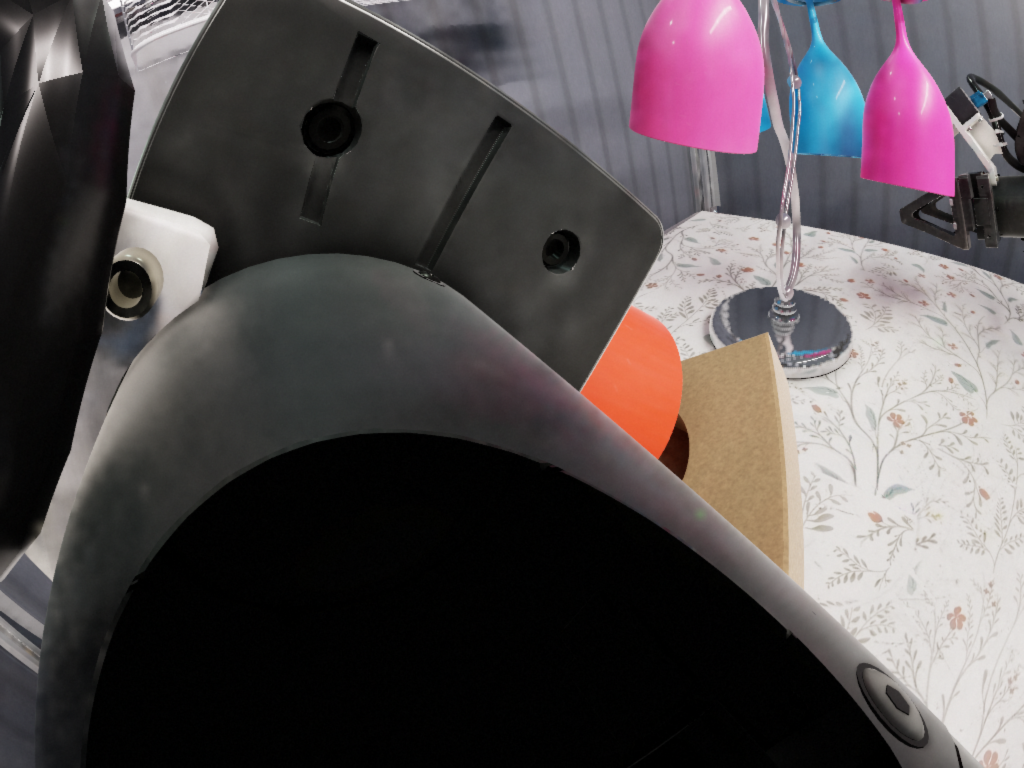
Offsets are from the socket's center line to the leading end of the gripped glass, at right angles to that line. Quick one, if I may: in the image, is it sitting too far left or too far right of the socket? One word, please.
right

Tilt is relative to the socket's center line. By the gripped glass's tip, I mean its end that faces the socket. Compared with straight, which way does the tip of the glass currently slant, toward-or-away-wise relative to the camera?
Away from the camera

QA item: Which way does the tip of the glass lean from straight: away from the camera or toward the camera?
The tip leans 6° away from the camera.

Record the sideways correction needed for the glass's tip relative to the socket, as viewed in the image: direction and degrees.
Left, 22°

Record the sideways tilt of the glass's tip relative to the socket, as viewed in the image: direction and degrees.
Right, 22°
